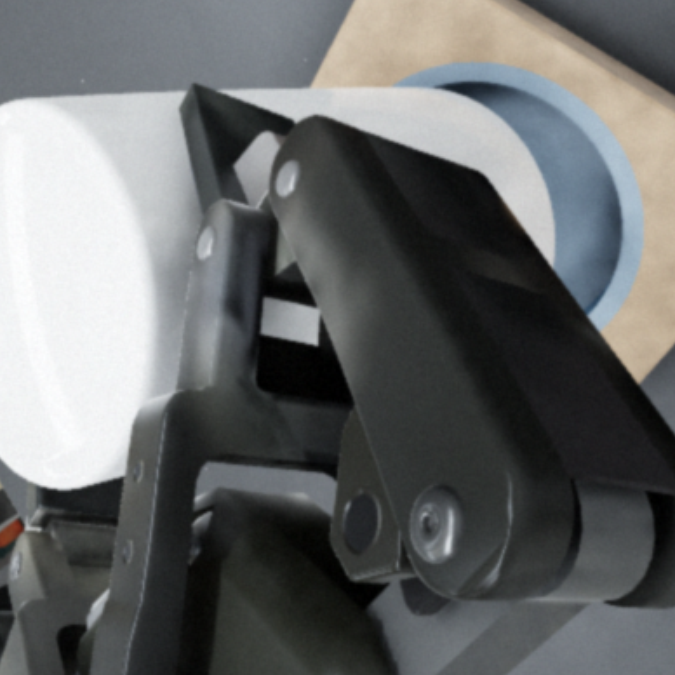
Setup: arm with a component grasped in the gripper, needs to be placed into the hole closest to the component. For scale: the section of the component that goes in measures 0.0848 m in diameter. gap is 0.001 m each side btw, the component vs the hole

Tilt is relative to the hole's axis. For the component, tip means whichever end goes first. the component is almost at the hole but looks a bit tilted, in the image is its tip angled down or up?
its tip is angled down.
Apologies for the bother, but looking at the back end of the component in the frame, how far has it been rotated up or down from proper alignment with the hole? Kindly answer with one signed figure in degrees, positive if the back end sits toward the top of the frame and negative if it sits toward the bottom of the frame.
+9°
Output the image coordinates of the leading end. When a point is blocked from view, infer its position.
[419, 233]
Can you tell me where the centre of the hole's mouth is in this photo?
[473, 223]
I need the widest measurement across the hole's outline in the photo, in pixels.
286 px
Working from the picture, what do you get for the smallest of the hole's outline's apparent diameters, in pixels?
263 px
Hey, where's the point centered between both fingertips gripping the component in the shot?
[148, 232]
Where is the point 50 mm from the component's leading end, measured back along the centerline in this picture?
[309, 251]
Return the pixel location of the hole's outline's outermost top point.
[480, 81]
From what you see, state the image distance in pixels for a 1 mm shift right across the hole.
3.2
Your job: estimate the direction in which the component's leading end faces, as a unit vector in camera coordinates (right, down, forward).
[0.64, -0.06, 0.77]
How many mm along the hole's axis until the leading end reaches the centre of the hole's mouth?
18 mm
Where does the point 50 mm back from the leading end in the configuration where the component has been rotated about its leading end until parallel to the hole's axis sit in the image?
[349, 290]
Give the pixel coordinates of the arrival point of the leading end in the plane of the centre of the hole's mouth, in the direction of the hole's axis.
[439, 217]
